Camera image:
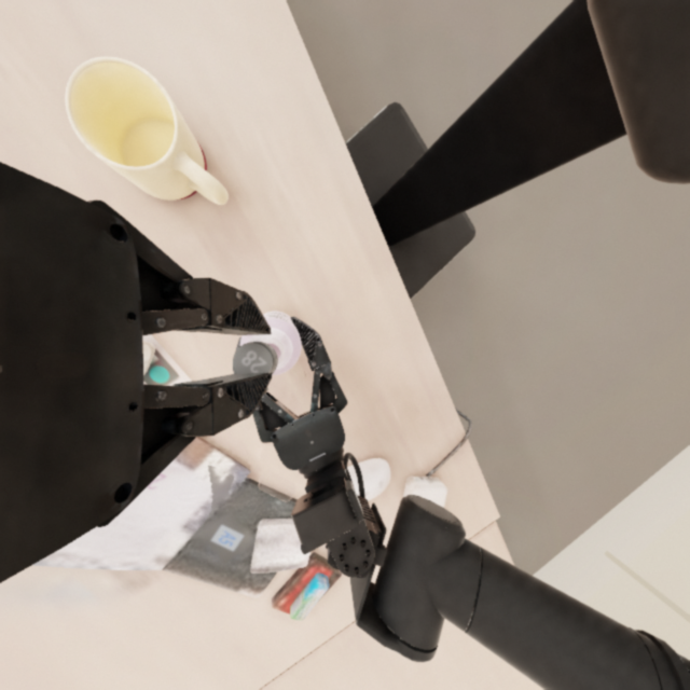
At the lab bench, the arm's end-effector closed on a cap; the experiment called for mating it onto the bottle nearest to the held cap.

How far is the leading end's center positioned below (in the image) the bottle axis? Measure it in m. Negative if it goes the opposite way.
-0.0011
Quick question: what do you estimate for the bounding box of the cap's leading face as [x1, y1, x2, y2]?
[238, 341, 278, 379]
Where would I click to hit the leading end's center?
(258, 360)
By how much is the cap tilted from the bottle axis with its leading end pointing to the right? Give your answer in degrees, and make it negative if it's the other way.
+7
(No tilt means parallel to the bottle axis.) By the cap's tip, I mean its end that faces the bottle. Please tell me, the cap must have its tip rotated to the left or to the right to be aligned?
To the left.
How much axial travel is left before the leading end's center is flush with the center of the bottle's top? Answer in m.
Can't tell exactly from nearly end-on: probably 0.0180 to 0.0430 m. A side view would help.
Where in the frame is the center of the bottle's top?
(269, 355)
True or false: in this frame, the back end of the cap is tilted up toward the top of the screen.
True
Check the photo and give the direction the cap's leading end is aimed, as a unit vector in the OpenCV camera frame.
[-0.10, 0.02, 0.99]
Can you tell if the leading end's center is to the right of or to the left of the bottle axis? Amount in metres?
Left, 0.0066 m
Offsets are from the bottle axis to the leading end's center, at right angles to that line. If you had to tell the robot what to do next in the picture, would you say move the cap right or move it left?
I'd say move it right.
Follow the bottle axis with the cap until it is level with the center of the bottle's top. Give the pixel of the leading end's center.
(261, 354)
